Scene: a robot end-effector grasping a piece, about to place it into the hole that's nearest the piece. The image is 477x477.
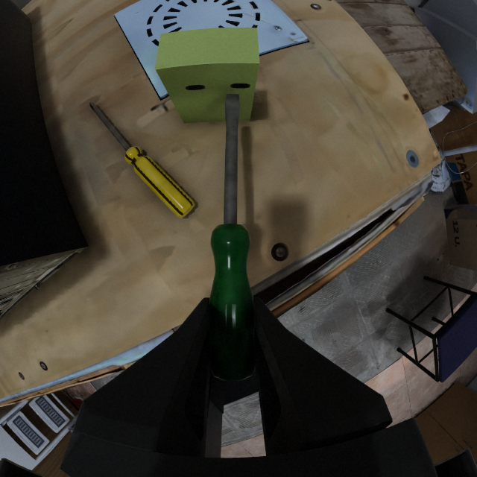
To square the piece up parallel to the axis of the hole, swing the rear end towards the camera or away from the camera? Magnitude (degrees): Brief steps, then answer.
If it were straight, the piece would be seen about 60° from end-on
It's seen about 47° from end-on
Its rear end leans 60 - 47 = 13° towards the camera, so its leading end points away from the camera
Answer: 13° away

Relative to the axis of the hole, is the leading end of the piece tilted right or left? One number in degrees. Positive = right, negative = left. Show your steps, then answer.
Leading end at [232, 94]
50 mm back along its center line: [232, 169]
If it were straight, that would be at [233, 176]
The difference has a component of 0.8 px left
At about 1.96 px/mm, that's 0.8 / 1.96 = 0.4 mm
Its rear end leans asin(0.4 / 50) = 0° that way
Answer: 0

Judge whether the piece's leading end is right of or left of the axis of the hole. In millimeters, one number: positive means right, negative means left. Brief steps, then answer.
Leading end at [232, 94], hole at [240, 85]
Gap along the axis ≈ 5.3 mm
Pushed straight in, it lands at [232, 87]
Its miss has a component of 7.8 px left
Scale that way ≈ 1.72 px/mm
Offset = 7.8 / 1.72 = 4.5 mm
Answer: -4.5
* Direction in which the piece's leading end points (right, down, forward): [-0.01, -0.99, 0.14]
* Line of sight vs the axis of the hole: 58°
